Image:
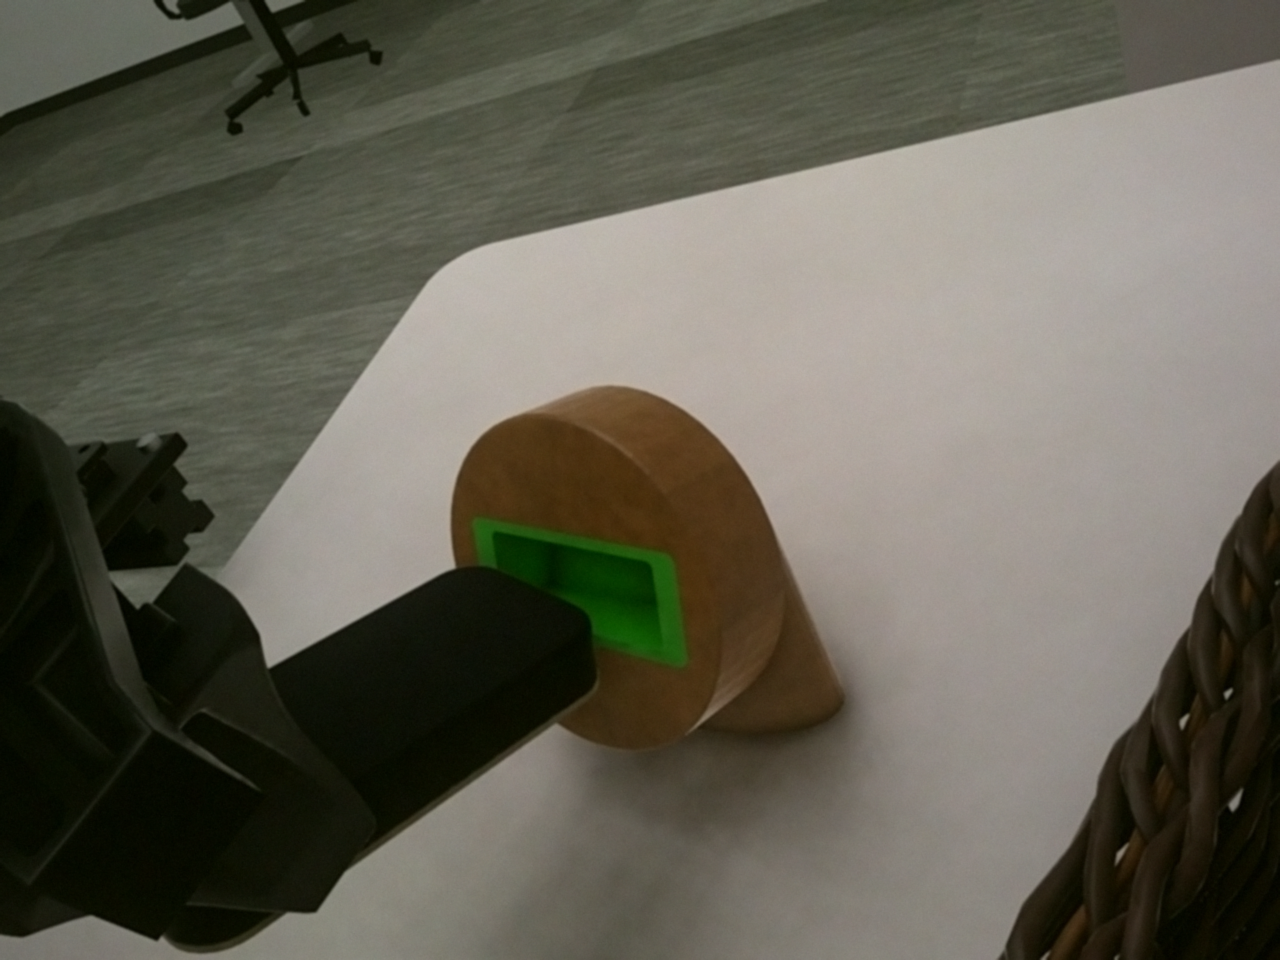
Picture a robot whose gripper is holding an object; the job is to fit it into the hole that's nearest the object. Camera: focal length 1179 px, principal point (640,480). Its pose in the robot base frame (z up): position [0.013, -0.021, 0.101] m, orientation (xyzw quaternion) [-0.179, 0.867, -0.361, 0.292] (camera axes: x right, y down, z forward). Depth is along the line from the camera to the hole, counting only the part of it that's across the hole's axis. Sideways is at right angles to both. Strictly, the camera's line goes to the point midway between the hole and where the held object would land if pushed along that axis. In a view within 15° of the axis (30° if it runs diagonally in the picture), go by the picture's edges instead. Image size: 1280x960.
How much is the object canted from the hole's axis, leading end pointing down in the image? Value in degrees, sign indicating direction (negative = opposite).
-1

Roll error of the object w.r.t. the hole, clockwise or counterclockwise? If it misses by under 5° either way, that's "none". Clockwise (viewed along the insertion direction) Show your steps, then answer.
Across its leading end, its midline runs from (539,583) to (547,645)
Matched to the hole, that would run from (535,582) to (550,647)
So it's rolled about 8° clockwise
=> clockwise

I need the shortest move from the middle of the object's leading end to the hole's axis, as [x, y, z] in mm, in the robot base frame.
[-3.1, -1.8, 3.9]

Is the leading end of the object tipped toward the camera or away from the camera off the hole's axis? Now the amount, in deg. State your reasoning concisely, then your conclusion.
If it were straight, the object would be seen about 52° from end-on
It's seen about 58° from end-on
Its tail end leans 58 - 52 = 6° away from the camera, so its leading end points toward the camera
=> toward, 6°

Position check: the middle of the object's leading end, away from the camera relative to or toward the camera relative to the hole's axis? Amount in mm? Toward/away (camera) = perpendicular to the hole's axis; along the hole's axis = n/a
away, 4.9 mm

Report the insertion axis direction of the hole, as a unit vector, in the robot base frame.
[0.00, -0.91, -0.41]

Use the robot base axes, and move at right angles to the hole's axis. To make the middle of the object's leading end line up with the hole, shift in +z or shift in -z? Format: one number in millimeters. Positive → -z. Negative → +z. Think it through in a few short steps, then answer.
Move down in the image ≈ -2.1 mm, along [-0.50, 0.36, -0.79]
Move away from the camera ≈ -4.9 mm, along [0.87, 0.21, -0.46]
z: -2.1 × -0.79 + -4.9 × -0.46 = 3.9 mm
=> -3.9

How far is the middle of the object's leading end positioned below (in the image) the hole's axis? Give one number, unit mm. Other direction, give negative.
2.1

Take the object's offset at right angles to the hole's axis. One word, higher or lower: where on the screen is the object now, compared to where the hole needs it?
lower

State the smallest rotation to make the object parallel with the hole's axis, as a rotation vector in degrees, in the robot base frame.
[4, -2, 4]

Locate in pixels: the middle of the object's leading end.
(543,615)

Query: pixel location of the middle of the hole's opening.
(573,588)

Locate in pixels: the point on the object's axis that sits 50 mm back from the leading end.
(380,715)

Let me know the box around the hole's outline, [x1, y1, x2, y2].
[490, 529, 664, 652]

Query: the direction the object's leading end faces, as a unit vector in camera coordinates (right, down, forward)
[0.68, -0.38, 0.63]

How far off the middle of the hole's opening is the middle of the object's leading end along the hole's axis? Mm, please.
8.6 mm

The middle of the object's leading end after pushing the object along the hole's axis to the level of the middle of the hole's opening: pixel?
(566,601)

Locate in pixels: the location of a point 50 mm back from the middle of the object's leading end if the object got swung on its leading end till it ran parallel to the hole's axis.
(386,705)
